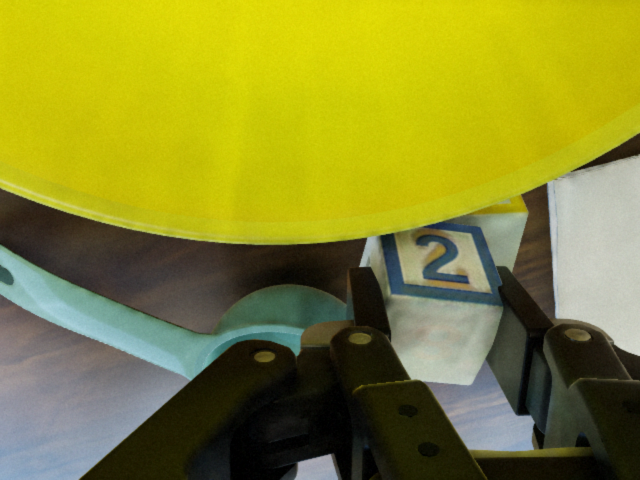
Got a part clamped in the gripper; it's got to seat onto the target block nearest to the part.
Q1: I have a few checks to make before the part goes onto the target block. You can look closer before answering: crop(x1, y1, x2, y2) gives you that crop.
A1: crop(260, 50, 610, 400)
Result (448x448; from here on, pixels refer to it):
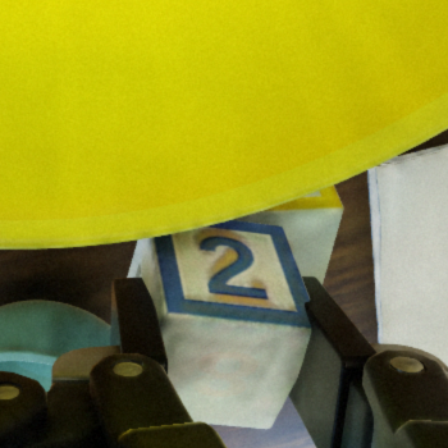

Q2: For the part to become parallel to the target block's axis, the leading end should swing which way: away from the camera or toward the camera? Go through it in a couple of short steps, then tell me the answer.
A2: If it were straight, the part would be seen about 46° from end-on
It's seen about 43° from end-on
Its tail end leans 46 - 43 = 3° toward the camera, so its leading end points away from the camera
Final answer: Toward

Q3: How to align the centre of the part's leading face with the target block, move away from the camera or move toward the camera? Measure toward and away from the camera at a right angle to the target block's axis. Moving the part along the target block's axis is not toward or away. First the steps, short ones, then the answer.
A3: Leading end at (197, 268), target block at (265, 261)
Gap along the axis ≈ 2.4 mm
Pushed straight on, it lands at (195, 261)
Its miss has a component of 17.4 px toward the camera
Scale that way ≈ 3.14 px/mm
Offset = 17.4 / 3.14 = 5.5 mm
Final answer: Away

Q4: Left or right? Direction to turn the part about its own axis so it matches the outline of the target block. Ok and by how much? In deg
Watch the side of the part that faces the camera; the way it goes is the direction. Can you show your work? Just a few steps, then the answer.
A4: Across its leading end, its midline runs from (130, 261) to (262, 275)
Matched to the target block, that would run from (128, 271) to (265, 266)
So it's rolled about 11° right
Final answer: Left, 11°

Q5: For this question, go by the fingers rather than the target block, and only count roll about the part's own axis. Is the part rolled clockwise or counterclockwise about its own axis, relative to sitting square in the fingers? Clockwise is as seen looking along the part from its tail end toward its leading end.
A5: Clockwise

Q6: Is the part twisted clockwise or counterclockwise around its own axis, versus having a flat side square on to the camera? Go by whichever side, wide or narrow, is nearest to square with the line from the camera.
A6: Clockwise

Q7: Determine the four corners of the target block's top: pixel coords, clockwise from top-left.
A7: (204, 213), (346, 207), (320, 303), (193, 309)

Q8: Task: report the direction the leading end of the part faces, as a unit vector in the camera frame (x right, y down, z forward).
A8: [-0.03, -0.65, 0.76]

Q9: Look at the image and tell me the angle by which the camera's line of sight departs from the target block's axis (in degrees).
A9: 47°
